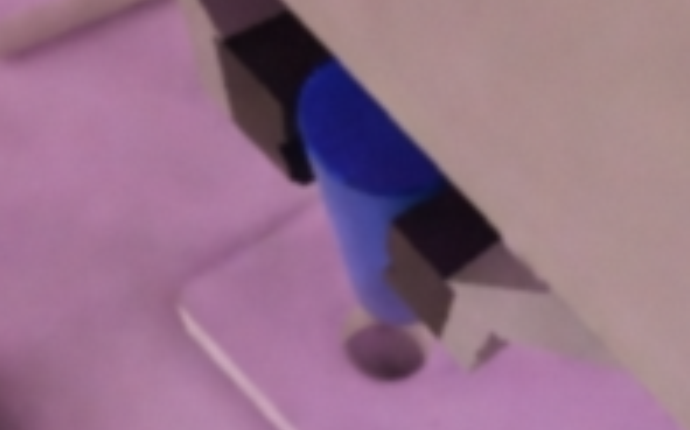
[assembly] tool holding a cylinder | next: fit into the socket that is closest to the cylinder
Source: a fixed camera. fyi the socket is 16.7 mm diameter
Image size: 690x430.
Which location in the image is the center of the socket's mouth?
(388, 338)

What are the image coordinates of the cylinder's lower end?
(402, 277)

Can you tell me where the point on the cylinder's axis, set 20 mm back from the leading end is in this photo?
(397, 230)

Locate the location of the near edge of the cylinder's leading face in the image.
(392, 325)

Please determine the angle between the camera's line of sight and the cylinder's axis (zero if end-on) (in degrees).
18 degrees

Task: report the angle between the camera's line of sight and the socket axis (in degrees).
21 degrees

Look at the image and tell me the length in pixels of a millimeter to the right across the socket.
5.5

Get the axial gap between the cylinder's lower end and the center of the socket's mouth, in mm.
26.0 mm

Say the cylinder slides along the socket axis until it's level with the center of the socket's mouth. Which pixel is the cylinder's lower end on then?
(389, 336)

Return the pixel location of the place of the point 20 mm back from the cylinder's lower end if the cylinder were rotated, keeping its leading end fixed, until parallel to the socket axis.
(416, 213)

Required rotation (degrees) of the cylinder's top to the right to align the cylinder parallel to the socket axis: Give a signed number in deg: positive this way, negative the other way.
6

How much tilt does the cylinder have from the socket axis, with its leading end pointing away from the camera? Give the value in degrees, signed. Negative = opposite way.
9
